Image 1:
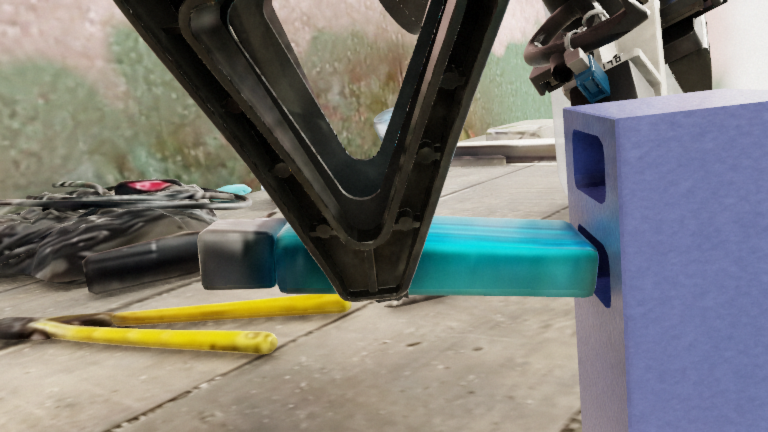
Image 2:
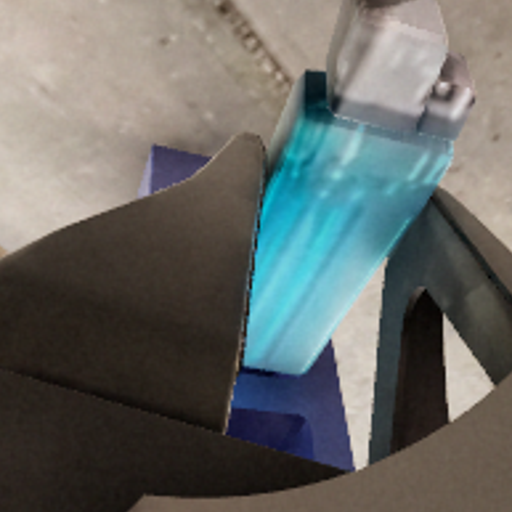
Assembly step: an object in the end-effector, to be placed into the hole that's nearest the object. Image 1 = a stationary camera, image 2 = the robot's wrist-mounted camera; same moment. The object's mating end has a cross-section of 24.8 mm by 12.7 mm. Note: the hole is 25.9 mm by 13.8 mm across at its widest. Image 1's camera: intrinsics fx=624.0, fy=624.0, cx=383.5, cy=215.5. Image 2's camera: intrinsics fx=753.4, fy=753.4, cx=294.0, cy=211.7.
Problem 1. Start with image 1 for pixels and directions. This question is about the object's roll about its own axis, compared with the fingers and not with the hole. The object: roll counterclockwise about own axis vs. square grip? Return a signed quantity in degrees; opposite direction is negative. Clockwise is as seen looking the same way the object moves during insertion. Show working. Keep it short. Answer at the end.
Across its leading end, its midline runs from (583, 281) to (588, 234)
Square in the fingers, that would run from (582, 279) to (589, 236)
So it's rolled about 9° counterclockwise
Answer: 9
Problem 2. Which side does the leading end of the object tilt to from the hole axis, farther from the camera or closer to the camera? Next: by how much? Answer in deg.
Farther, 6°
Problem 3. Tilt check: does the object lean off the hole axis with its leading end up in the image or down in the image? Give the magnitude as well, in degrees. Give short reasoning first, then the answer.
Leading end at (586, 258)
50 mm back along its center line: (357, 255)
If it were straight, that would be at (359, 280)
The difference has a component of 24.8 px up in the image
At about 4.53 px/mm, that's 24.8 / 4.53 = 5.5 mm
Its tail end leans asin(5.5 / 50) = 6° that way, so its leading end points down in the image
Answer: Down, 6°
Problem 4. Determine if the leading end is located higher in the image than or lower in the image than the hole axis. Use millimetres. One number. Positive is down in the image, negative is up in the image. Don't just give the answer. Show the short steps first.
Leading end at (586, 258), hole at (592, 264)
Gap along the axis ≈ 1.1 mm
Pushed straight in, it lands at (591, 257)
Its miss has a component of 6.6 px up in the image
Scale that way ≈ 4.63 px/mm
Offset = 6.6 / 4.63 = 1.4 mm
Answer: -1.4
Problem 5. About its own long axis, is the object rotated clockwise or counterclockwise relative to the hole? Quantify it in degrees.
Clockwise, 2°
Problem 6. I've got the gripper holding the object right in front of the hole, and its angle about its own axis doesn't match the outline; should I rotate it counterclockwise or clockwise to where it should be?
Rotate it 2° counterclockwise.
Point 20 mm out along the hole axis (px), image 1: (499, 273)
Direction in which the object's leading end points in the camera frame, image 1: [1.00, 0.01, 0.01]
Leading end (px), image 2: (250, 348)
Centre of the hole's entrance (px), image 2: (242, 346)
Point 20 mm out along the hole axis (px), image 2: (274, 279)
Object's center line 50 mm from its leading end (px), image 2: (332, 180)
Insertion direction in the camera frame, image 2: [-0.35, 0.73, 0.58]
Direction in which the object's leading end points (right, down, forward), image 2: [-0.30, 0.65, 0.70]
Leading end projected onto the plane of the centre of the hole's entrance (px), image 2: (248, 351)
